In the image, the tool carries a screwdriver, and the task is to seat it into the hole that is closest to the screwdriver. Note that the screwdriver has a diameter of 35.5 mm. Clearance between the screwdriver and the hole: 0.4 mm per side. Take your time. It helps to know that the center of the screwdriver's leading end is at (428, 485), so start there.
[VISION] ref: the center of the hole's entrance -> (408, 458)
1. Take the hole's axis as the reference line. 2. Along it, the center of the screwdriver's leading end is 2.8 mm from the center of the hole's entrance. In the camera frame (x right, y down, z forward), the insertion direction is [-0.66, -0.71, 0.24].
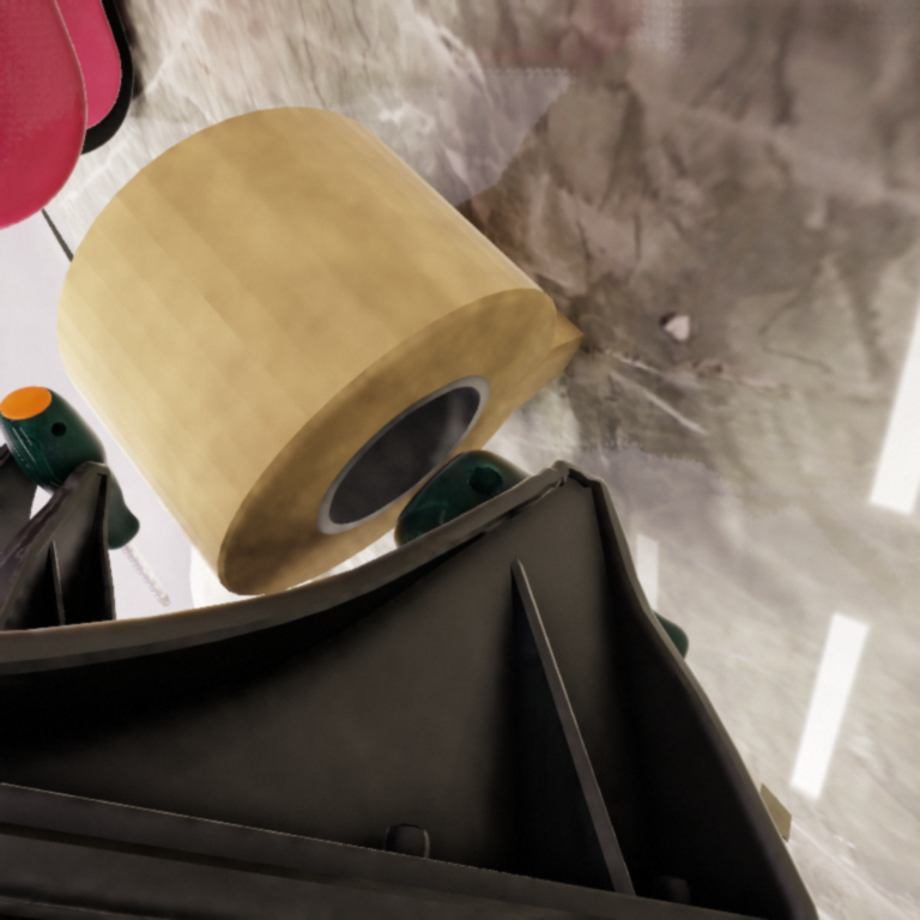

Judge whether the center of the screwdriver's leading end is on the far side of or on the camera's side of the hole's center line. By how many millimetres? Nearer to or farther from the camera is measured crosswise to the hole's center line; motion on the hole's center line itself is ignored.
Far side, 16.0 mm
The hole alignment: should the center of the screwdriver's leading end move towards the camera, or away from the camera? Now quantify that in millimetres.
Towards, 16.0 mm
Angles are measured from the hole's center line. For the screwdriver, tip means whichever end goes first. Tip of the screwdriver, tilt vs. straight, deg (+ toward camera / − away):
5°
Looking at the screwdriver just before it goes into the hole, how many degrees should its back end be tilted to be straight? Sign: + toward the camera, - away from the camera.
+5°
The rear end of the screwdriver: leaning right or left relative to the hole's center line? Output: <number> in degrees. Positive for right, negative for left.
+4
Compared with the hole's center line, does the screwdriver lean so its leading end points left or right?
Left
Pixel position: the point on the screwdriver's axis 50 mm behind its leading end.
(605, 654)
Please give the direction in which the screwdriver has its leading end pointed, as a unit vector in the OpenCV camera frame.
[-0.72, -0.68, 0.15]
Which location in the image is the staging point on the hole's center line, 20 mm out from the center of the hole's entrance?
(478, 536)
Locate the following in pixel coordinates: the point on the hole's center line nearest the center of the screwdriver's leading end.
(417, 468)
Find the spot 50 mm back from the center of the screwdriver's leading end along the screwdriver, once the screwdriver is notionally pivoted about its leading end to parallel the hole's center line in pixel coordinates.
(594, 670)
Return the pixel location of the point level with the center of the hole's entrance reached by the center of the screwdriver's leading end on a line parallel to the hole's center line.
(420, 476)
